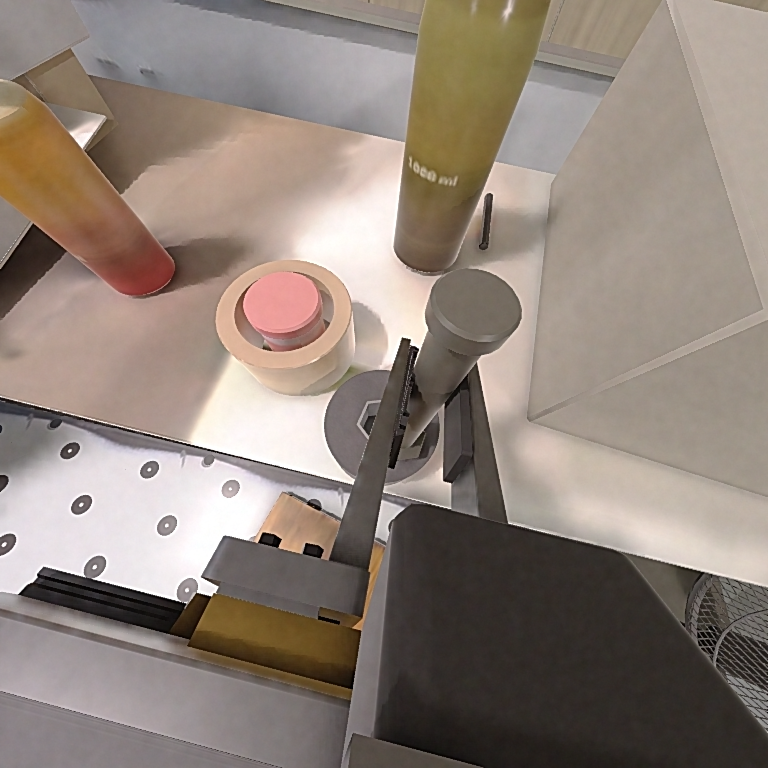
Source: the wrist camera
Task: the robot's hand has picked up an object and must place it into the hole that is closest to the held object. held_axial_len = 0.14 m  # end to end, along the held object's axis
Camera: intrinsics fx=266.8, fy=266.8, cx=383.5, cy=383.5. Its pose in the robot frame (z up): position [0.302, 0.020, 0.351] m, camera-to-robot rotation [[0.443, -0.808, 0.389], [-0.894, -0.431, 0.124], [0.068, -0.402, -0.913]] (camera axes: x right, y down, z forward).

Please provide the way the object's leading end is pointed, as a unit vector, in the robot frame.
[-0.02, 0.01, -1.00]

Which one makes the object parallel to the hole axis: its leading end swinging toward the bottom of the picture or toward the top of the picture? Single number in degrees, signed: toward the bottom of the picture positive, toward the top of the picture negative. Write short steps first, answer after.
Leading end at x=401, y=438
50 mm back along its center line: x=414, y=416
If it were straight, that would be at x=412, y=418
The difference has a component of 1.5 px toward the top of the picture
At about 1.8 px/mm, that's 1.5 / 1.8 = 0.8 mm
Its upper end leans asin(0.8 / 50) = 1° that way, so its leading end points toward the bottom of the picture
Final answer: -1

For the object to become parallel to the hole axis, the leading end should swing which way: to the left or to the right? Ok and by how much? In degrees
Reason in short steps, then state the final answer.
Leading end at x=401, y=438
50 mm back along its center line: x=414, y=416
If it were straight, that would be at x=412, y=418
The difference has a component of 1.3 px to the right
At about 1.84 px/mm, that's 1.3 / 1.84 = 0.7 mm
Its upper end leans asin(0.7 / 50) = 1° that way, so its leading end points to the left
Final answer: right, 1°

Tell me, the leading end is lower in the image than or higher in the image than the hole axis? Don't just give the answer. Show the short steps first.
Leading end at x=401, y=438, hole at x=382, y=421
Gap along the axis ≈ 10.1 mm
Pushed straight in, it lands at x=399, y=441
Its miss has a component of 19.9 px toward the bottom of the picture
Scale that way ≈ 1.31 px/mm
Offset = 19.9 / 1.31 = 15.2 mm
Final answer: lower

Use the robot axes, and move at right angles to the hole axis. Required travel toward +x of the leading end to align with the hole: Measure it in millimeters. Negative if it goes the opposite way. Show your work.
Move to the right ≈ -12.5 mm, along [0.44, -0.90, 0.00]
Move toward the bottom of the picture ≈ -15.2 mm, along [-0.90, -0.44, 0.00]
x: -12.5 × 0.44 + -15.2 × -0.9 = 8.2 mm
Final answer: +8.2

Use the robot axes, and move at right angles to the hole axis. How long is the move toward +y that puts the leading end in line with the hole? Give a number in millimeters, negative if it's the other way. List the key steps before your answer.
Move to the right ≈ -12.5 mm, along [0.44, -0.90, 0.00]
Move toward the bottom of the picture ≈ -15.2 mm, along [-0.90, -0.44, 0.00]
y: -12.5 × -0.9 + -15.2 × -0.44 = 17.9 mm
Final answer: +17.9

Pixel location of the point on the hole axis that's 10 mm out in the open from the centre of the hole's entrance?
x=383, y=417

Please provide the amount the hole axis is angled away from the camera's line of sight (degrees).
16°

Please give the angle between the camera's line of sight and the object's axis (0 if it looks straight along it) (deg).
16°
